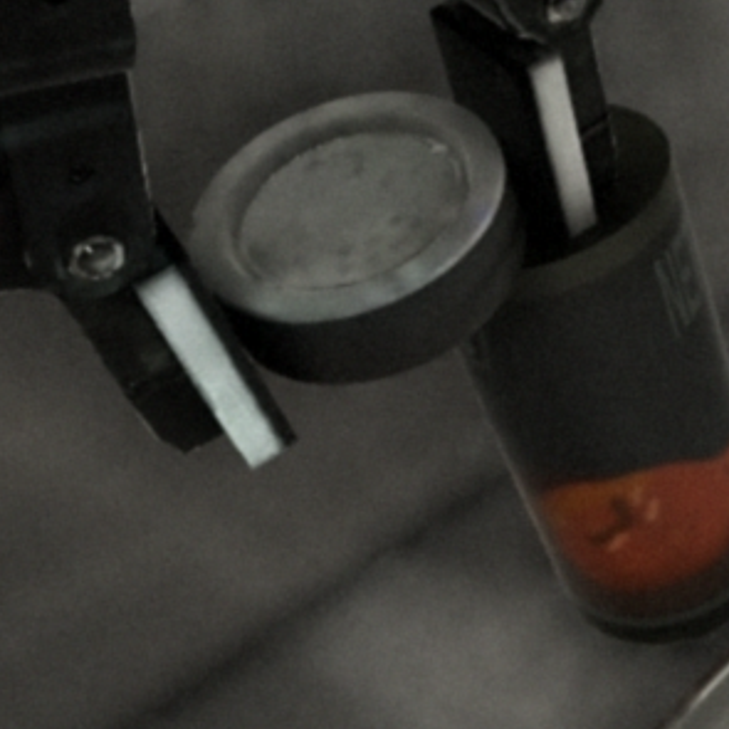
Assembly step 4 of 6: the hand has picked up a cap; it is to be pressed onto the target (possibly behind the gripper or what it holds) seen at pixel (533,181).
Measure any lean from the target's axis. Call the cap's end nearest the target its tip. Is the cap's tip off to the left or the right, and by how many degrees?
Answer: The left, 2.0°
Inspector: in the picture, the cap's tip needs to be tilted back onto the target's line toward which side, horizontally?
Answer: Right
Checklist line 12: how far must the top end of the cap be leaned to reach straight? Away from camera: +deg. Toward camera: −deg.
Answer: 9.1°
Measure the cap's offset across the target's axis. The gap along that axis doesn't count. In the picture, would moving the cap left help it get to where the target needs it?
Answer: No
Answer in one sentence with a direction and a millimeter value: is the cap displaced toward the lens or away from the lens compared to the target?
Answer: It is displaced 11 mm toward the lens.
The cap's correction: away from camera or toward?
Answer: Away from the camera.
